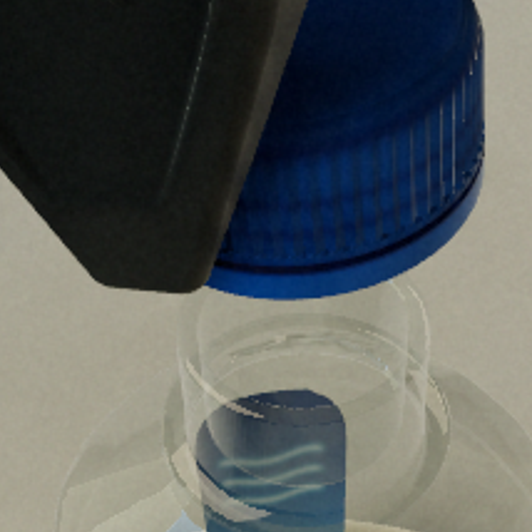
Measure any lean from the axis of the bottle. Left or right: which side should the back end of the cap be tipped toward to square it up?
Right
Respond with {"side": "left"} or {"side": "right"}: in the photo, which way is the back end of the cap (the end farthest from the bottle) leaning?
{"side": "left"}
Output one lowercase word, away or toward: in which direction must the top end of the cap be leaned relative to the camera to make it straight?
toward
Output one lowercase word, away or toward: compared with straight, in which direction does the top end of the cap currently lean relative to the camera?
away
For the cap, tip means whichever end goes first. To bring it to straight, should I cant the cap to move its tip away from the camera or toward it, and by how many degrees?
Tip away from the camera, 2°
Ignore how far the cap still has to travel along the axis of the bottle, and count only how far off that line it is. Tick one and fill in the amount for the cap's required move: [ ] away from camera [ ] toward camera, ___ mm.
Away from camera, 2.8 mm
